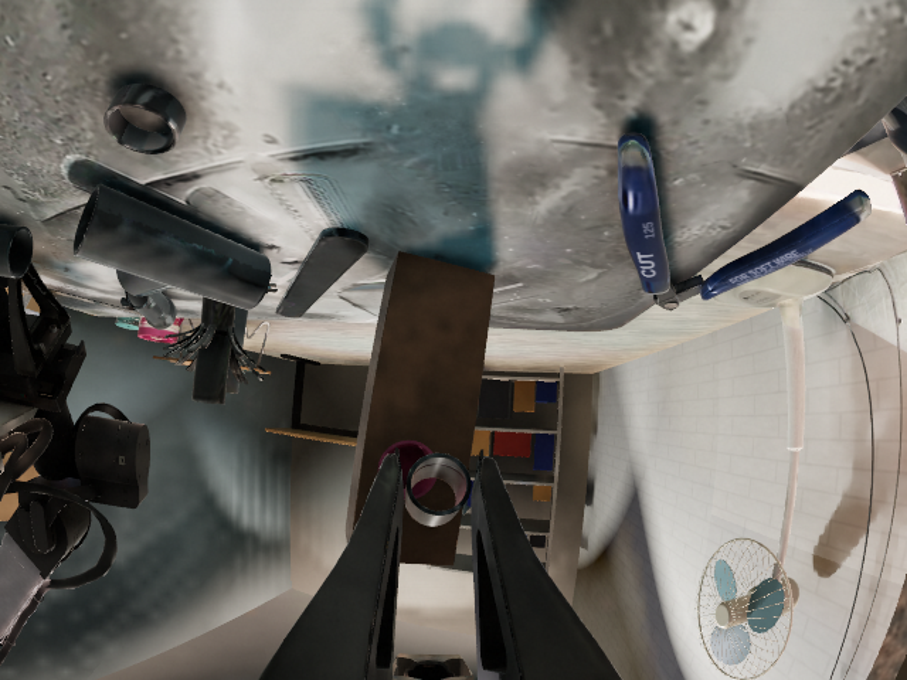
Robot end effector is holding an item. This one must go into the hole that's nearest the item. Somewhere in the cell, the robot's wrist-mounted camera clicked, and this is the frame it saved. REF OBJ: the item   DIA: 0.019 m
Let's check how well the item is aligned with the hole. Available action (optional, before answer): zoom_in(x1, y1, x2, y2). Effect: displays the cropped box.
zoom_in(300, 390, 470, 560)
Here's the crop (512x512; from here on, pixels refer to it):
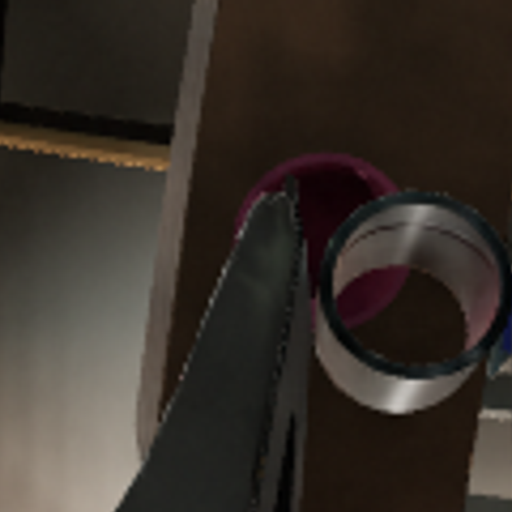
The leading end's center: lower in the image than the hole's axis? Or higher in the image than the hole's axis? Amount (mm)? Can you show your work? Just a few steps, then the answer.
Leading end at (396, 333), hole at (325, 243)
Gap along the axis ≈ 25.9 mm
Pushed straight in, it lands at (348, 287)
Its miss has a component of 44.3 px down in the image
Scale that way ≈ 7.1 px/mm
Offset = 44.3 / 7.1 = 6.2 mm
So: lower, 6.2 mm
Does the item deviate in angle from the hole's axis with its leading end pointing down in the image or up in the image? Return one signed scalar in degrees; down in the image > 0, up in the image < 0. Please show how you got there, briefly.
Leading end at (396, 333)
20 mm back along its center line: (413, 293)
If it were straight, that would be at (447, 380)
The difference has a component of 83.6 px up in the image
At about 9.44 px/mm, that's 83.6 / 9.44 = 8.9 mm
Its rear end leans asin(8.9 / 20) = 26° that way, so its leading end points down in the image
So: 26
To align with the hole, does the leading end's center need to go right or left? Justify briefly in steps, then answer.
Leading end at (396, 333), hole at (325, 243)
Gap along the axis ≈ 25.9 mm
Pushed straight in, it lands at (348, 287)
Its miss has a component of 23.4 px right
Scale that way ≈ 7.23 px/mm
Offset = 23.4 / 7.23 = 3.2 mm
So: left
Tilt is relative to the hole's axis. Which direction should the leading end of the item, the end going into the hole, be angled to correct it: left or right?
left
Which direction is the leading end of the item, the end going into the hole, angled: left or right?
right
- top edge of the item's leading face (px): (392, 255)
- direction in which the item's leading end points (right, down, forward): [-0.13, 0.57, 0.81]
